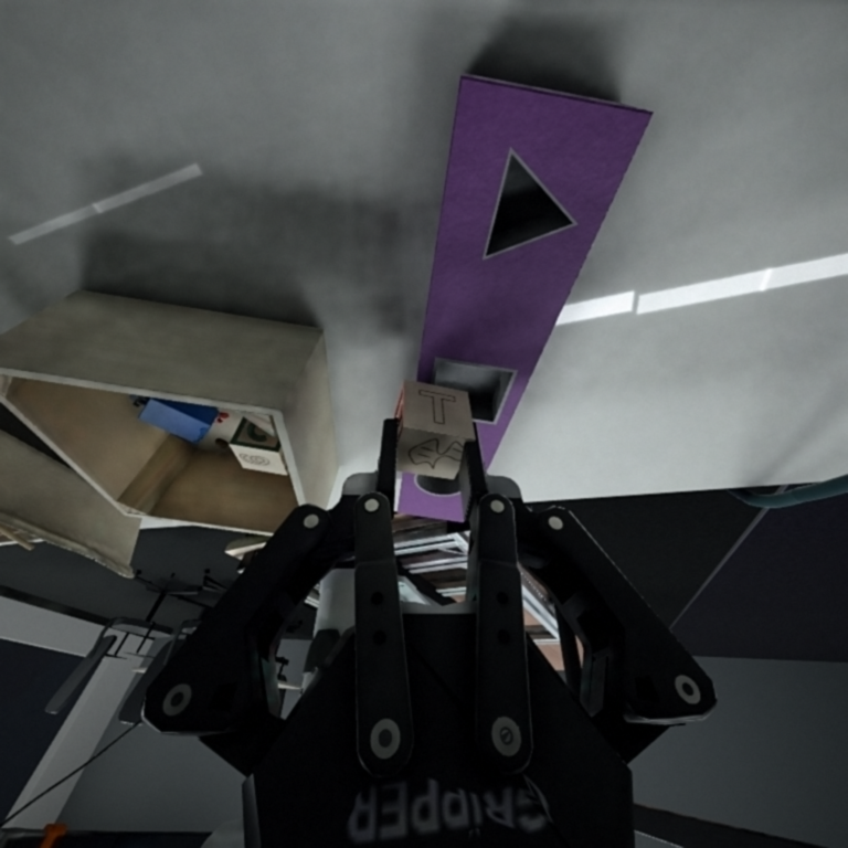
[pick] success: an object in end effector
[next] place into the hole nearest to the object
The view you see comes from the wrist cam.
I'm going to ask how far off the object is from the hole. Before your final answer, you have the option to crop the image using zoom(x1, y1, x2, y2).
zoom(340, 270, 620, 550)
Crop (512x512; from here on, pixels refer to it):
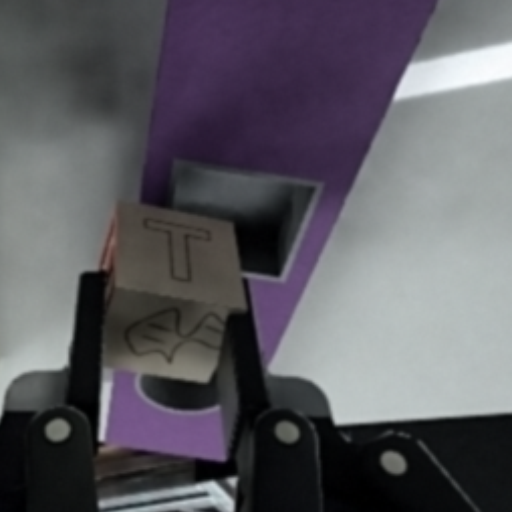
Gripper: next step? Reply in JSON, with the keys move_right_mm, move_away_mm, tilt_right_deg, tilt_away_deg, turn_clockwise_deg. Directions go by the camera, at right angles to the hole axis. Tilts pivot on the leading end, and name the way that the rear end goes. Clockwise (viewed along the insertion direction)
{"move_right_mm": 19.1, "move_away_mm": -0.6, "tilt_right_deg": -6, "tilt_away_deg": 0, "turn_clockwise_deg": -8}
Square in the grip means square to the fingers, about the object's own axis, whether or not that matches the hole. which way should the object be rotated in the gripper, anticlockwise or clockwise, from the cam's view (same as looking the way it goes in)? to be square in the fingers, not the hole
anticlockwise
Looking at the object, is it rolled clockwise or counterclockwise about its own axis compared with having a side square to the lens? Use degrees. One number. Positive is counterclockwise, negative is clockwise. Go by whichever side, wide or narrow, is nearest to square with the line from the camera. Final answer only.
-17
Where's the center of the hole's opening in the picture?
(233, 225)
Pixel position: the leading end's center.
(160, 251)
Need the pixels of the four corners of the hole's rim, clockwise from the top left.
(180, 165), (317, 187), (280, 277), (161, 259)
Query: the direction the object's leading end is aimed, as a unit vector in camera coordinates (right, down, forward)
[-0.01, -0.72, 0.69]
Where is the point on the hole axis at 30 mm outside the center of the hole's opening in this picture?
(234, 309)
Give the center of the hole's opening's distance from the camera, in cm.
17.2 cm
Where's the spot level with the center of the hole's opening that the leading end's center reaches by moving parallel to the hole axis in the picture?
(164, 224)
